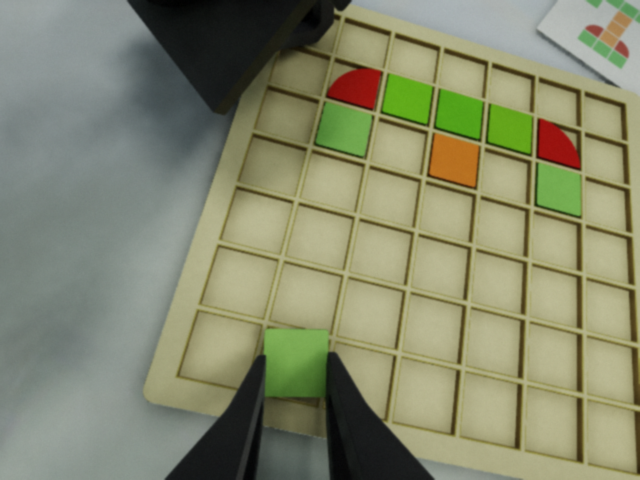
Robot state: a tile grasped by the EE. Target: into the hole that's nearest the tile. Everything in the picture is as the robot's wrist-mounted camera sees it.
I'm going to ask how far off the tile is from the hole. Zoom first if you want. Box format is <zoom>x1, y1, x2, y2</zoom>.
<zoom>190, 300, 370, 480</zoom>
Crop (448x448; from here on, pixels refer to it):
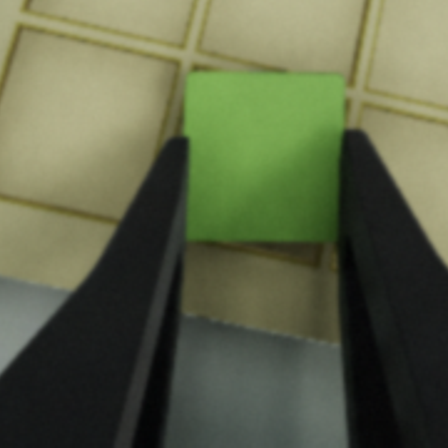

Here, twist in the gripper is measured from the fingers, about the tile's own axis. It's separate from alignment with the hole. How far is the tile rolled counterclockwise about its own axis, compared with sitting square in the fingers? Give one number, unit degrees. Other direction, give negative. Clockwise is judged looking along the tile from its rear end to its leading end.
1

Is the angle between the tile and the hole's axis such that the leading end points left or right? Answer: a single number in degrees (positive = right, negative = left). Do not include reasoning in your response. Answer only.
8

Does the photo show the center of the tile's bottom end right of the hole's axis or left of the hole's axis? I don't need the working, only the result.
Right

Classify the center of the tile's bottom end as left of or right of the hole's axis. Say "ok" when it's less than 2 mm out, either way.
ok

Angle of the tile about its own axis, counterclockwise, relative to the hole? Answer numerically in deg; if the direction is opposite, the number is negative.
12

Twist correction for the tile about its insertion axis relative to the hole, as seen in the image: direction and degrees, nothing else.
clockwise 12°

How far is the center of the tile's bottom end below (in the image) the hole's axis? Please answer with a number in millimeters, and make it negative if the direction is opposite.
-1.9
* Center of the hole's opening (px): [254, 163]
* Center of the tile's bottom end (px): [264, 152]
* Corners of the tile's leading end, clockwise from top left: [188, 69], [344, 72], [342, 237], [181, 235]
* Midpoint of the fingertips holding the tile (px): [264, 161]
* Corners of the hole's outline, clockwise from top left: [194, 65], [348, 101], [316, 264], [153, 229]
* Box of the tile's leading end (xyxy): [181, 69, 344, 237]
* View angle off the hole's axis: 5 deg
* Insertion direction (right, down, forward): [-0.16, 0.28, 0.95]
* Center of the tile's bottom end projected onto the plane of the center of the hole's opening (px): [260, 151]
